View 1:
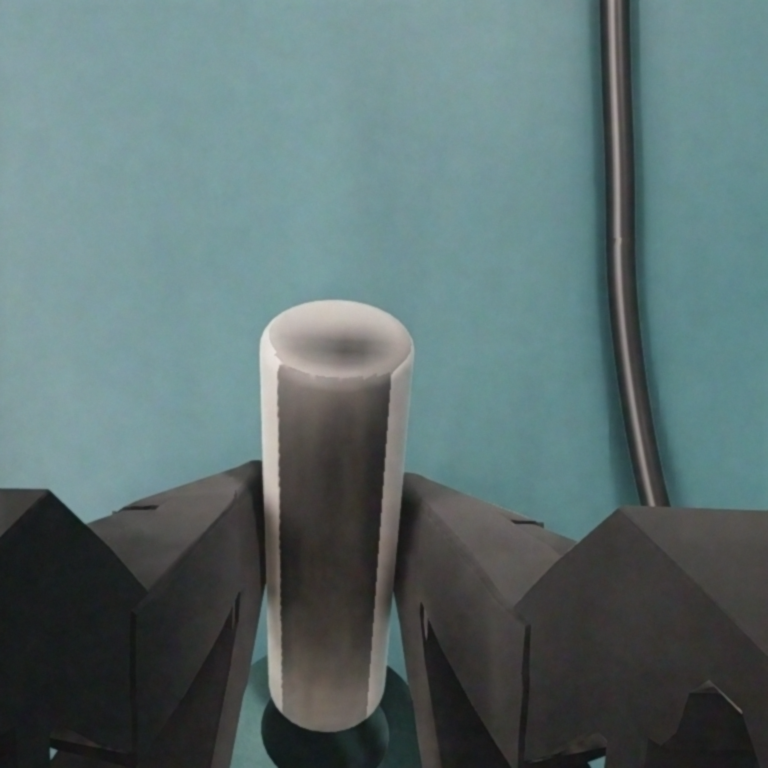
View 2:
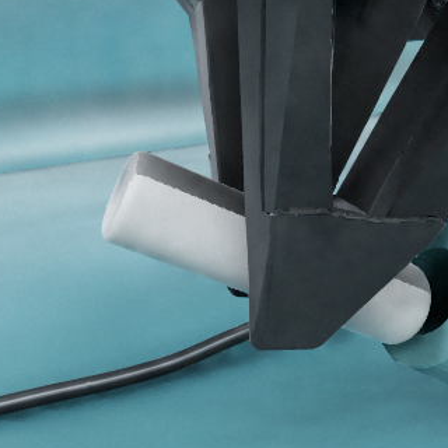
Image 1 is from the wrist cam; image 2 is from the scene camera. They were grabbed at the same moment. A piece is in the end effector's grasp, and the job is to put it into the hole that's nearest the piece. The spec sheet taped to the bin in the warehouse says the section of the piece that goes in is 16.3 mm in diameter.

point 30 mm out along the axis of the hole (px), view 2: [289, 228]

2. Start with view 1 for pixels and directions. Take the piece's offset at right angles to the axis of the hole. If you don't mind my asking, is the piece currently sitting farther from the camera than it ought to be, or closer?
farther
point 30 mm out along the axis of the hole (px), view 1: [357, 581]
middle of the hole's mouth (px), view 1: [325, 728]
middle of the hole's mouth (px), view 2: [426, 290]
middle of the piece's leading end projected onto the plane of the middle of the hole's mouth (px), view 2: [415, 310]
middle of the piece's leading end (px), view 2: [402, 305]

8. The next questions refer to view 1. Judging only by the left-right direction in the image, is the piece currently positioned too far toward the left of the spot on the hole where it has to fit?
Yes

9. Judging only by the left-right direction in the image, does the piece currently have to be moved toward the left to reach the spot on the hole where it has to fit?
No
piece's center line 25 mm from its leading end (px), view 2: [292, 261]
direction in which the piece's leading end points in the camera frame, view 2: [0.90, 0.37, 0.24]
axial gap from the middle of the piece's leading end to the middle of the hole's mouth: 2.9 mm
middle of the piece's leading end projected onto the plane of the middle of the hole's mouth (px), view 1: [324, 700]
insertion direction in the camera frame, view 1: [-0.16, 0.80, 0.58]

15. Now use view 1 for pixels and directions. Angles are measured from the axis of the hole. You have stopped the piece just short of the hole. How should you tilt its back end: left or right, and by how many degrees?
Right, 6°
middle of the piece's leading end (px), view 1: [326, 687]
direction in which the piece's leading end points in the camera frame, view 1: [-0.06, 0.82, 0.58]

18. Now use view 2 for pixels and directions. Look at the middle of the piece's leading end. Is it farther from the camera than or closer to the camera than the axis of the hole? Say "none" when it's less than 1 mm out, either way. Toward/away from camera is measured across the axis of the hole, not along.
none

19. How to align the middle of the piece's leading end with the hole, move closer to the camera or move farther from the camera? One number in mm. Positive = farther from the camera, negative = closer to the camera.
-0.6

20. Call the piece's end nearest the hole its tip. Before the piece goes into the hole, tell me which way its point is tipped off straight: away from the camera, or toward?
Away

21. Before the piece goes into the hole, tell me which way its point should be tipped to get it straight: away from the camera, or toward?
Toward

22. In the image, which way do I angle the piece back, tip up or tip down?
Tip down

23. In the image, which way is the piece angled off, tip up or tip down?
Tip up
